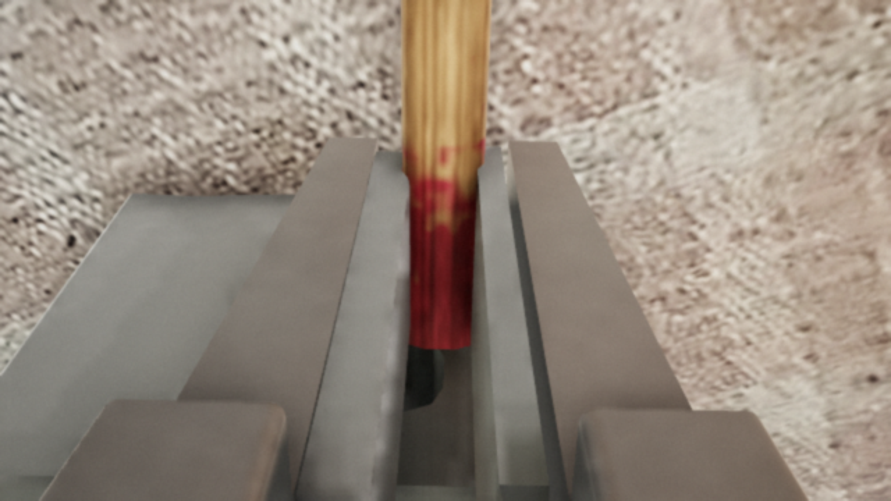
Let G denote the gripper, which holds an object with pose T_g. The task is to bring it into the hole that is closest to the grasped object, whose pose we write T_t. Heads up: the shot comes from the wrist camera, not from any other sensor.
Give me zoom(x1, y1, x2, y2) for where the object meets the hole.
zoom(180, 11, 670, 501)
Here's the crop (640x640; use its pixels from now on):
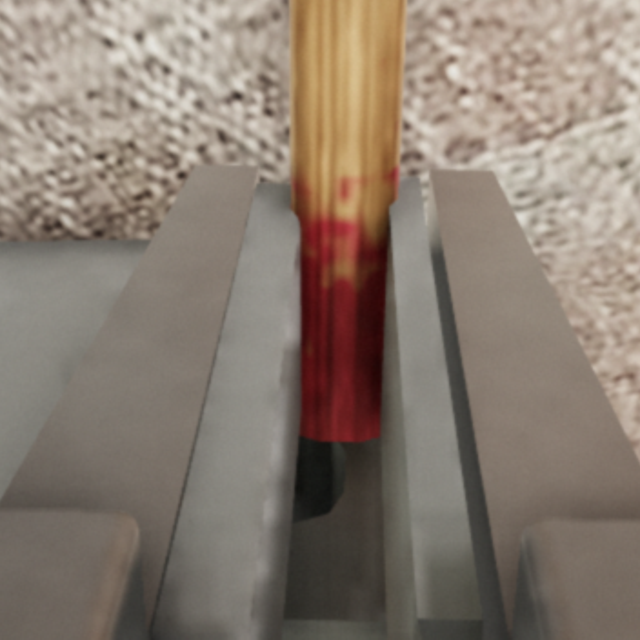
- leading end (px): [339, 422]
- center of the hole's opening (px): [267, 470]
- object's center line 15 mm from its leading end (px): [343, 230]
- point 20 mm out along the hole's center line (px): [258, 223]
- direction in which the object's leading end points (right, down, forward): [-0.02, 0.84, 0.54]

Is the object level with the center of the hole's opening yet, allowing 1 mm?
no
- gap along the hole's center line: 6 mm
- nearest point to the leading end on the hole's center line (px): [265, 406]
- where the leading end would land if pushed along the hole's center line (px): [339, 487]
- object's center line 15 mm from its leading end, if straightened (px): [340, 227]

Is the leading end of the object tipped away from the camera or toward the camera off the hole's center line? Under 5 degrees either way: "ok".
ok

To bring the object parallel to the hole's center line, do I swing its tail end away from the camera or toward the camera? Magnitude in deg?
1 degree away

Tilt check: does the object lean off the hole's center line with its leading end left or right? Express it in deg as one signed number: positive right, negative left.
-1

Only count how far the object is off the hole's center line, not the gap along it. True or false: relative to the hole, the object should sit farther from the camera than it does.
True
